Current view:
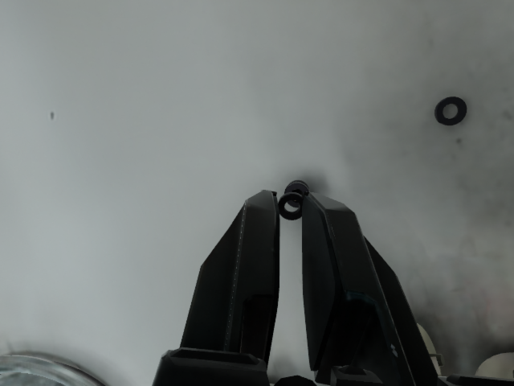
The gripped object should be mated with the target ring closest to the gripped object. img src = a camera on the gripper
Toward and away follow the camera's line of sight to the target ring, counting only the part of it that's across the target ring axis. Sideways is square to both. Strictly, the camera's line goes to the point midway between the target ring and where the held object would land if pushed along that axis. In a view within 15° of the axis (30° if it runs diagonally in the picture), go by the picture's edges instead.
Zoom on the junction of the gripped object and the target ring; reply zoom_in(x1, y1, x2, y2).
zoom_in(260, 140, 360, 240)
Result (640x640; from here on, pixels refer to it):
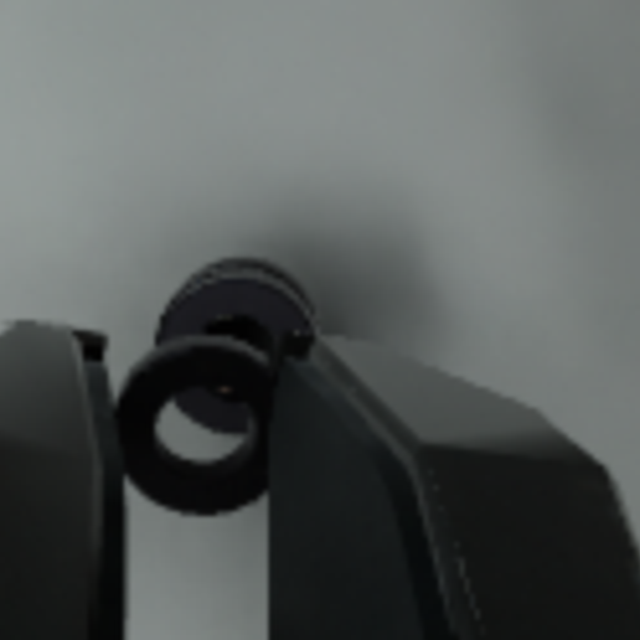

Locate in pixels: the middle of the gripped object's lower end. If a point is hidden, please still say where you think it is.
(202, 417)

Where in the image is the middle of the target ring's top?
(237, 359)

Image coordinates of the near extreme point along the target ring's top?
(271, 286)

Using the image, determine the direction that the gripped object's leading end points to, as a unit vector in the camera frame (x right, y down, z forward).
[0.05, -0.35, 0.94]

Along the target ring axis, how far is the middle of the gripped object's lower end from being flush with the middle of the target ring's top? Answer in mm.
14.0 mm

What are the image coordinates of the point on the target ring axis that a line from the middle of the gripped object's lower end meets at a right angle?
(207, 422)

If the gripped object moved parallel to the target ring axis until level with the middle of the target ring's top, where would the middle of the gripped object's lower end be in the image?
(232, 354)
